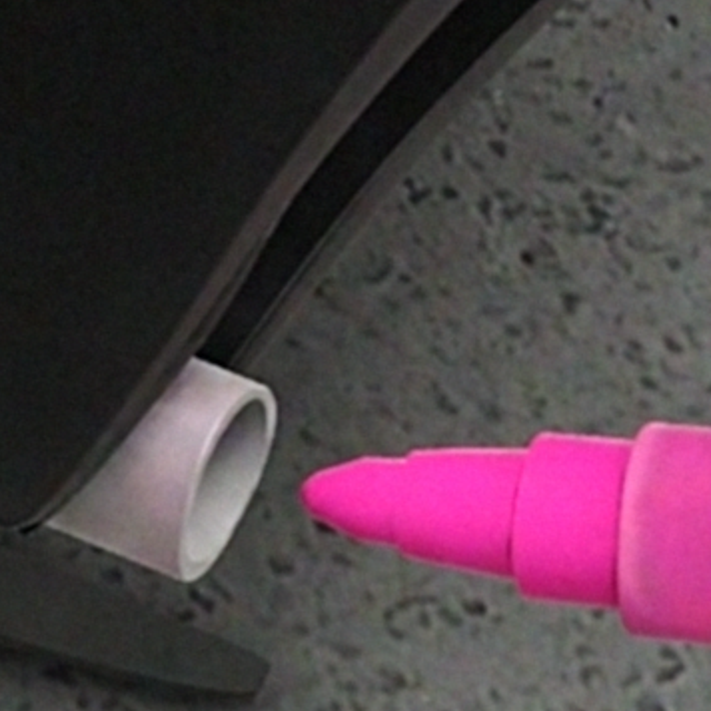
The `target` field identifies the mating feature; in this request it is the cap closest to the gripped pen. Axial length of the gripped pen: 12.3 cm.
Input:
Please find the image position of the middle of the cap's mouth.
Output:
[227, 479]
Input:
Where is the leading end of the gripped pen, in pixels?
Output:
[302, 493]
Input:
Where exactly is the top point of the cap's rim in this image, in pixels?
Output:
[260, 397]
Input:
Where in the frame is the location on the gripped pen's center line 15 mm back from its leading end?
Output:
[506, 513]
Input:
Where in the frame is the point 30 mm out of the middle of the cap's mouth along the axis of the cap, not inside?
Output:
[607, 636]
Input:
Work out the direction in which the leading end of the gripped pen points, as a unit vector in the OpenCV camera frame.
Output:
[-0.96, -0.11, 0.25]
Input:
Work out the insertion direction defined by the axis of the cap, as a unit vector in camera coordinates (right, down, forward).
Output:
[-0.90, -0.38, 0.21]
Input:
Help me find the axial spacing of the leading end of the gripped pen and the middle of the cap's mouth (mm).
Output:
6.1
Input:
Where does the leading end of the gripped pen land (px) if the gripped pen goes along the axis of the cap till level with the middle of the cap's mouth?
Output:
[225, 461]
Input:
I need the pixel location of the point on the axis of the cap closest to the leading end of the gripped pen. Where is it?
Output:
[303, 511]
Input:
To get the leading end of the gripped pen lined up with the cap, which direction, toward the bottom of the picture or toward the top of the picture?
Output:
down
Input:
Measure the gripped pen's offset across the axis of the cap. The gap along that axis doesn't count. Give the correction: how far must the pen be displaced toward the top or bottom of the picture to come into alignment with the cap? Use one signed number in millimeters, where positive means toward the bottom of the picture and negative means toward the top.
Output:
+1.1 mm
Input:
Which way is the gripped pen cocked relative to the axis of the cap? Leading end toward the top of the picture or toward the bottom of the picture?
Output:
down
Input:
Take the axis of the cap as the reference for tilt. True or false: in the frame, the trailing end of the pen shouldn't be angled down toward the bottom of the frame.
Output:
False
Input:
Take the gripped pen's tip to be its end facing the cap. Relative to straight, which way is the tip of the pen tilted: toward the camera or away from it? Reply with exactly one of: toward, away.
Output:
away
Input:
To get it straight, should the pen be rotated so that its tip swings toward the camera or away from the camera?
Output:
Toward the camera
